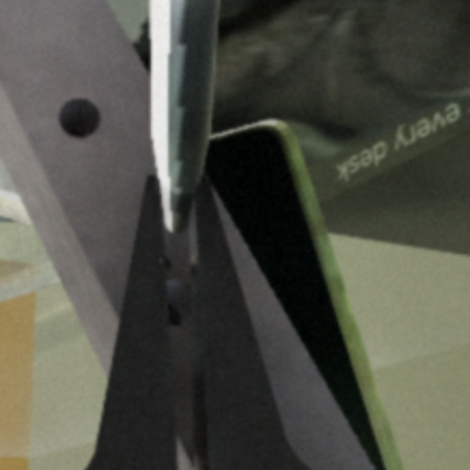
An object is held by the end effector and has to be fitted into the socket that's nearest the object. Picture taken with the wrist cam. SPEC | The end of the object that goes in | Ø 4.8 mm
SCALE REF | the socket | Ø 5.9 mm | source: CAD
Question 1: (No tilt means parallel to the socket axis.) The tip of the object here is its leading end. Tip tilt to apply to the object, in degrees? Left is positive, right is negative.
+10.9°
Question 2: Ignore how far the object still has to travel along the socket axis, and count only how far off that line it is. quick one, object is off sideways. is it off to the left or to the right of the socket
to the left
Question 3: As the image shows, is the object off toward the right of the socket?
No
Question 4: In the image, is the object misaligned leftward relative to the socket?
Yes
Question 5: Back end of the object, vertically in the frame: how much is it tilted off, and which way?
9.3°, up
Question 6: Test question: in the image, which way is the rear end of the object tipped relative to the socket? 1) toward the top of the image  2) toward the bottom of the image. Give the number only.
1
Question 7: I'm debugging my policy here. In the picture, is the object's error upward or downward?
Upward
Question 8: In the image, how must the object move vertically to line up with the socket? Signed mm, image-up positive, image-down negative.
-2 mm
